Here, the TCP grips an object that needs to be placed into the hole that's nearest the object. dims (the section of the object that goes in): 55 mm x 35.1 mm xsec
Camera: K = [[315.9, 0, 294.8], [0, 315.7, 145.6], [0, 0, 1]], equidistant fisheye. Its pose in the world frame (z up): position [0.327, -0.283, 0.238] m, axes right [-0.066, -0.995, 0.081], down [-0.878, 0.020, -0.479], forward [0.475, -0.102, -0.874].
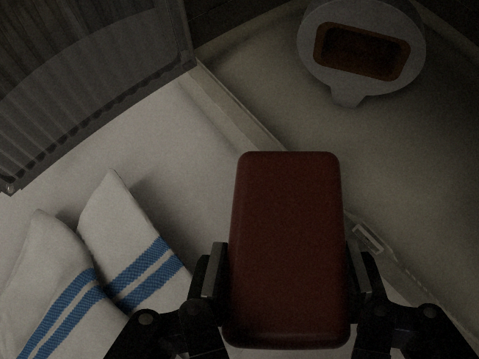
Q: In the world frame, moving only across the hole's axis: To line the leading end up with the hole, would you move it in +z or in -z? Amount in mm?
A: +z, 1.7 mm
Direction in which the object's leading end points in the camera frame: [0.00, -0.80, 0.60]
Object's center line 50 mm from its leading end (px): (287, 248)
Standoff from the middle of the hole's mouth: 101.1 mm
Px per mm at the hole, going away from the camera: 1.0
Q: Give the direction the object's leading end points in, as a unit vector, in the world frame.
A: [0.99, -0.08, -0.14]
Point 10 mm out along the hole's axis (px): (359, 62)
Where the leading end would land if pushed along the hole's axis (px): (320, 45)
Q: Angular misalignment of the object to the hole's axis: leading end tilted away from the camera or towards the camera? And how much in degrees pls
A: Away, 7.5 degrees
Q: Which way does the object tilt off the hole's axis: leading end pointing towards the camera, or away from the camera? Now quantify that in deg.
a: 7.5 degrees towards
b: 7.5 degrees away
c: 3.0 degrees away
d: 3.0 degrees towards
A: b
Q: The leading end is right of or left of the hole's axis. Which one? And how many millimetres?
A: Left, 30.2 mm
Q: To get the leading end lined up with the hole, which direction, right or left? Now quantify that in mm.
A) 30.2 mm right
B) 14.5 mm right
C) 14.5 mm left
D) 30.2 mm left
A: A
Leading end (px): (288, 163)
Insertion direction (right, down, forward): [0.23, -0.85, 0.48]
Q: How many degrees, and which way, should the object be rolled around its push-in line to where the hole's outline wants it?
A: 4.4° clockwise.
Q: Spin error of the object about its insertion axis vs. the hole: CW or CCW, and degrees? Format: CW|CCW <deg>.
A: CCW 4.4
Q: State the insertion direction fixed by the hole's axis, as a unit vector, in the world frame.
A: [0.96, -0.29, 0.00]
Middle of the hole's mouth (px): (360, 53)
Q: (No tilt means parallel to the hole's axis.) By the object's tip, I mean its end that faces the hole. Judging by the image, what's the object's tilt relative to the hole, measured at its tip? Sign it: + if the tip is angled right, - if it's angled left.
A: -12.5°
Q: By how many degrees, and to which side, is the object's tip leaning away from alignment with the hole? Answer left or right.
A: 12.5 degrees, left
